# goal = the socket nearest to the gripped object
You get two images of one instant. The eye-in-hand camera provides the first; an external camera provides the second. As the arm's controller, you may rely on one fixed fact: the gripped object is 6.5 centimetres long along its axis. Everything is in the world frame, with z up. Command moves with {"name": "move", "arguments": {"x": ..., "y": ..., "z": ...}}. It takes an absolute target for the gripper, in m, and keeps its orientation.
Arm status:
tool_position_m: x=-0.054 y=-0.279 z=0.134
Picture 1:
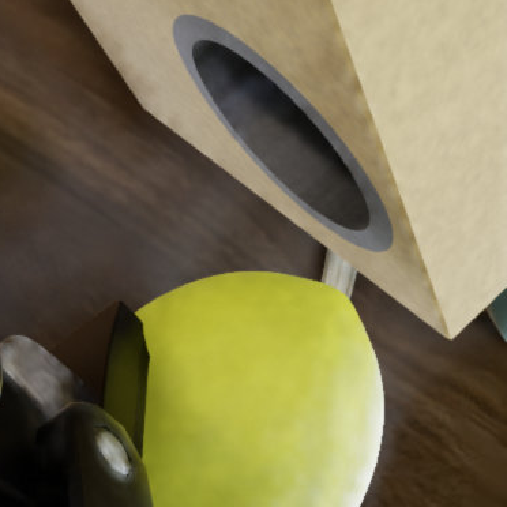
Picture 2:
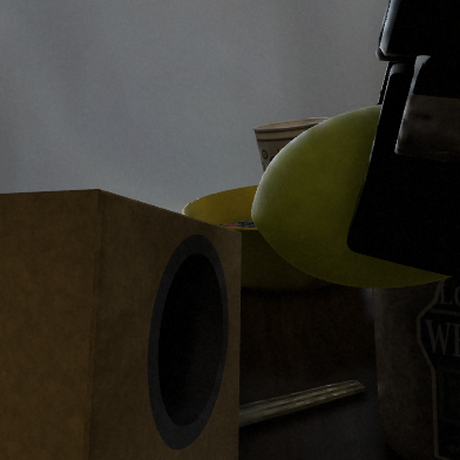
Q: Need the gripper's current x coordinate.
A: -0.054
